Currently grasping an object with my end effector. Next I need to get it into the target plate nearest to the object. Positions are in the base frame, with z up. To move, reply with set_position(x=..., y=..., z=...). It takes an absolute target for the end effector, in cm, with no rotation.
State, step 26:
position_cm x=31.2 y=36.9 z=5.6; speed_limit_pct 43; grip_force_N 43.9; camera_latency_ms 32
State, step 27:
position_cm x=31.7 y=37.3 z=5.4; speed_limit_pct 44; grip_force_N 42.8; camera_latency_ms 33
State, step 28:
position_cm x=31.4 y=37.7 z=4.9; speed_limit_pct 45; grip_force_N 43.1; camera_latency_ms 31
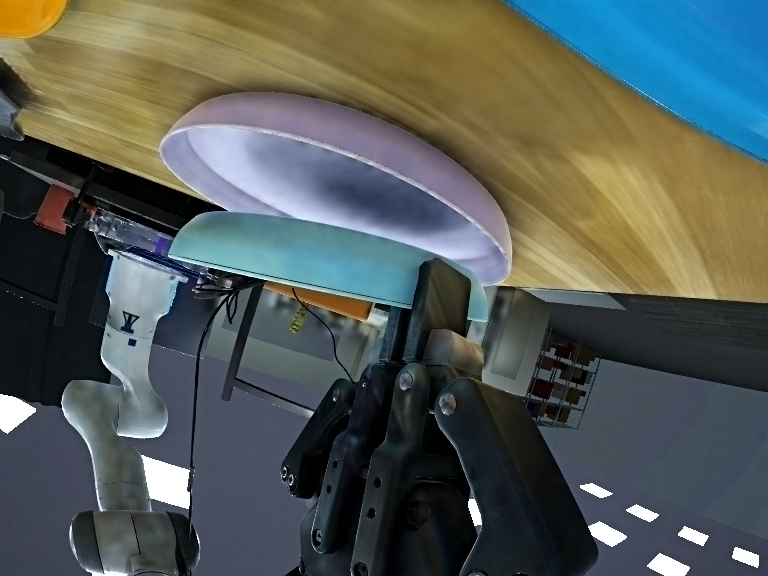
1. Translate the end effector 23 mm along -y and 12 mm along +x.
set_position(x=32.6, y=35.4, z=4.9)
